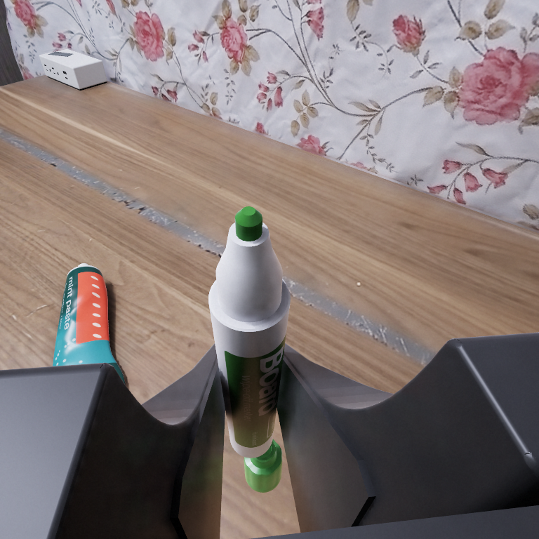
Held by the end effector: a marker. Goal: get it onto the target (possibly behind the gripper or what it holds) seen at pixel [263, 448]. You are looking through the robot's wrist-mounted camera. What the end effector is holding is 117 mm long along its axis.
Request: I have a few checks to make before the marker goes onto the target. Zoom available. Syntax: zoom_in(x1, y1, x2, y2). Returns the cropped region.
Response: zoom_in(200, 370, 320, 490)
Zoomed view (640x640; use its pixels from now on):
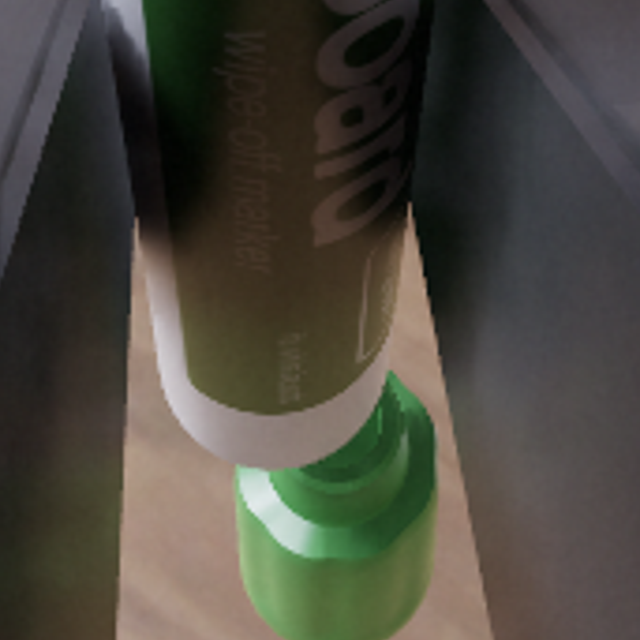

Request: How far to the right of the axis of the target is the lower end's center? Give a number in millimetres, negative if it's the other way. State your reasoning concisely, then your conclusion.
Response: Lower end at (274, 349), target at (337, 420)
Gap along the axis ≈ 13.7 mm
Pushed straight on, it lands at (278, 424)
Its miss has a component of 59.3 px to the left
Scale that way ≈ 12.63 px/mm
Offset = 59.3 / 12.63 = 4.7 mm
Answer: -4.7

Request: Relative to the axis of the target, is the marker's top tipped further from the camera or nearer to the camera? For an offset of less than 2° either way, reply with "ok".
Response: Nearer
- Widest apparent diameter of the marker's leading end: 239 px
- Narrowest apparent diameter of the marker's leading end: 229 px
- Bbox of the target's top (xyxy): [270, 354, 404, 490]
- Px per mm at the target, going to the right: 12.6
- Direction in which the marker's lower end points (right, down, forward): [-0.03, 0.65, 0.76]
